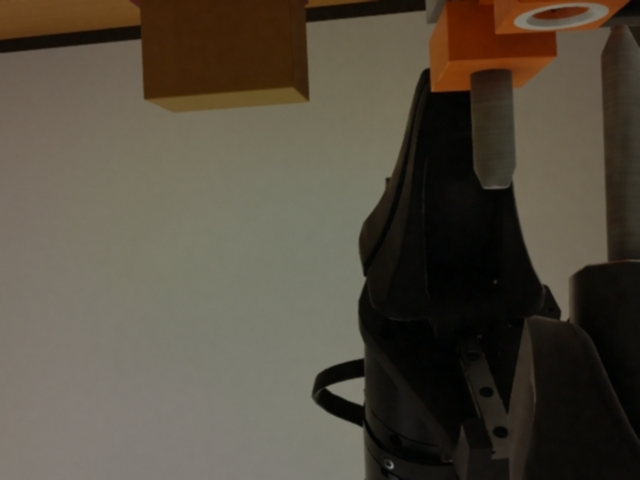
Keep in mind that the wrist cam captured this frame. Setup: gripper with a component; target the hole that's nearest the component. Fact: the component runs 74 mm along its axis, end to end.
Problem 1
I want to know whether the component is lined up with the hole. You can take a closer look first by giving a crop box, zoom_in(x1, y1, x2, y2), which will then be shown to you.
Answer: zoom_in(390, 0, 640, 250)
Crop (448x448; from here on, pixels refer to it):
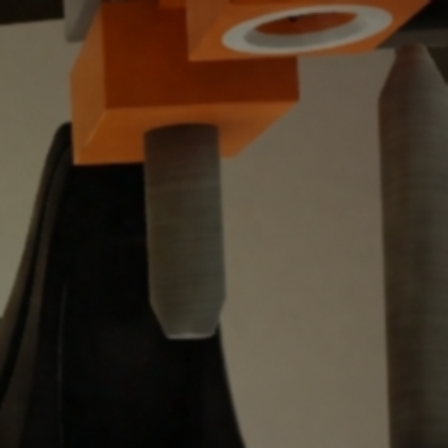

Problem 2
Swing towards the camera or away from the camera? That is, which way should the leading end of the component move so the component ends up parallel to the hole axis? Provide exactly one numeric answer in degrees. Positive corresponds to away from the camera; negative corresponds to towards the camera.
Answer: -14

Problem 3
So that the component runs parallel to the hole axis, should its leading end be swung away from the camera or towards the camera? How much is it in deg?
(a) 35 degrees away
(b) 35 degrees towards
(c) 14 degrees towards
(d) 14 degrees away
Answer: c

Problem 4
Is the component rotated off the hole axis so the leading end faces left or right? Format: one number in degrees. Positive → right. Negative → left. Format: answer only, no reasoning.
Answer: 1

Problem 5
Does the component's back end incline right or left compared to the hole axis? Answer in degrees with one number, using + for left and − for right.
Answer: 1

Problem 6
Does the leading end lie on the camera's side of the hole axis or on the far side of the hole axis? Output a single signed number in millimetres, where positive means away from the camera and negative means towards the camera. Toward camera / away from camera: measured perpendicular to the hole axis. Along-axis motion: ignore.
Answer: -0.7
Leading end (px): (411,46)
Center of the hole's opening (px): (305,30)
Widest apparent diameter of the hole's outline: 116 px
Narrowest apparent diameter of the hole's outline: 29 px
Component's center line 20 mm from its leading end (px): (419,256)
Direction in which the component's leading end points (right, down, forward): [0.05, -0.97, 0.23]
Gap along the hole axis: 2.9 mm
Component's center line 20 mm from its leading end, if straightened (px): (421,269)
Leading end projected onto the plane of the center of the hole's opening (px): (409,14)
